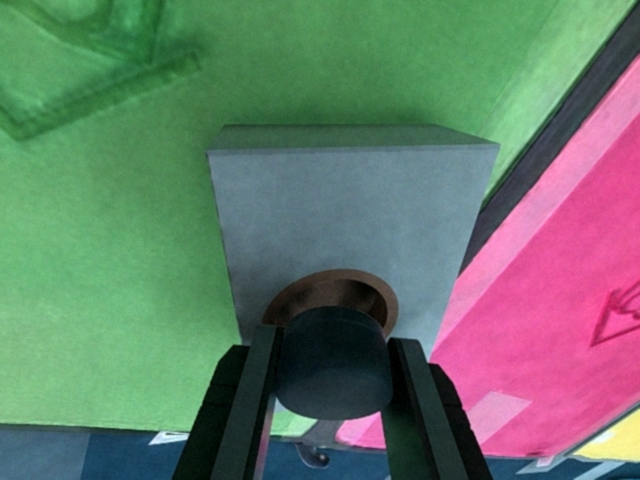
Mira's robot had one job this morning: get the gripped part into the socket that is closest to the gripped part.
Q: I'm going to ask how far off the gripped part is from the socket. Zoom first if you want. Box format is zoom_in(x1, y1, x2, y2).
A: zoom_in(240, 230, 460, 450)
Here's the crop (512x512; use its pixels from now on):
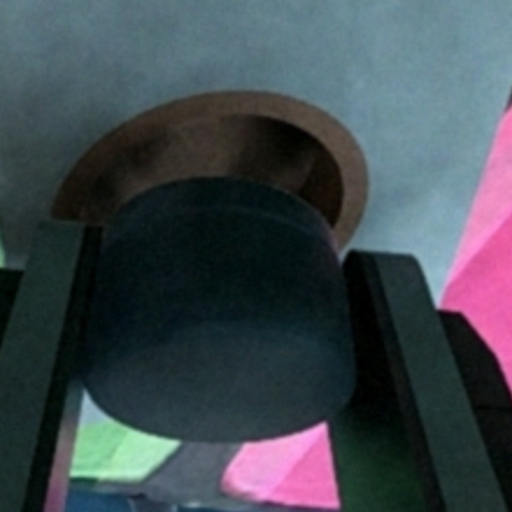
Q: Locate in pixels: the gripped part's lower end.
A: [217, 246]
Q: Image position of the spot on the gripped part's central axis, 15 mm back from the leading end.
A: [219, 370]
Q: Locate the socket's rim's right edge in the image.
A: [343, 185]
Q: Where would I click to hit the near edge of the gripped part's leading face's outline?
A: [194, 173]
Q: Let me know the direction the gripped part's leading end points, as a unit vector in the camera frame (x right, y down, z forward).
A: [0.02, -0.62, 0.78]
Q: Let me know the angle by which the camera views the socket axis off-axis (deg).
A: 49 degrees
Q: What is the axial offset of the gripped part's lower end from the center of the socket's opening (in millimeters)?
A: 3.9 mm
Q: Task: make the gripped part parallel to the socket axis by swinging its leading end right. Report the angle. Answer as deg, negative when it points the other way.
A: -12
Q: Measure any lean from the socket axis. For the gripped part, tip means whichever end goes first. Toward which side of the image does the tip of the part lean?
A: Right
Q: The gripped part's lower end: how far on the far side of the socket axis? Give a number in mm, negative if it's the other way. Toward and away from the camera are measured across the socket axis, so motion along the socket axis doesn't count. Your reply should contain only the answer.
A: 0.3
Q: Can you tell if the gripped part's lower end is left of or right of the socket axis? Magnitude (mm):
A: left, 0.5 mm
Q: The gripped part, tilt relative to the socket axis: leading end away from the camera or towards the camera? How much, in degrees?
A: towards, 6 degrees
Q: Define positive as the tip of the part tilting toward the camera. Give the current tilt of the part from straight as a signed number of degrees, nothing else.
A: 6
